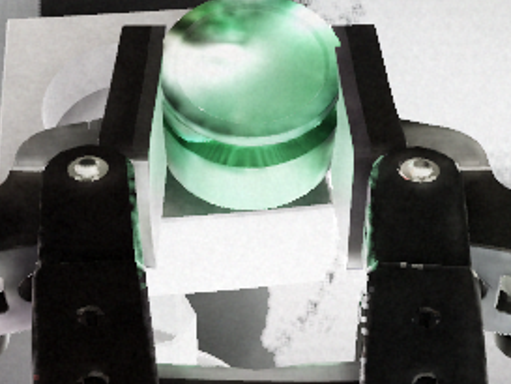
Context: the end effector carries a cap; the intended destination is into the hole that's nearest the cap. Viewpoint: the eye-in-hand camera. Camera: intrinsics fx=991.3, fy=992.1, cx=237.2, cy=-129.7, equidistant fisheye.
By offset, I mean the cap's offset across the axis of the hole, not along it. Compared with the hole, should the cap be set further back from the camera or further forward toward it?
Further back
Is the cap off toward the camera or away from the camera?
toward the camera
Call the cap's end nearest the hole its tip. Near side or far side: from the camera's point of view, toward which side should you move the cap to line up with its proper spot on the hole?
Far side
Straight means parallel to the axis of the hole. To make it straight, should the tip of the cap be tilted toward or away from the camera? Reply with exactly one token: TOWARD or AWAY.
TOWARD
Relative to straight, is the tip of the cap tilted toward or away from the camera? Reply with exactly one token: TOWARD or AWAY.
AWAY
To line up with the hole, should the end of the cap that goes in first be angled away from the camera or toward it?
toward
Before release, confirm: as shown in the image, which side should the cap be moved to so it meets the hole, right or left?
Left
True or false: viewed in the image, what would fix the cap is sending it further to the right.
False
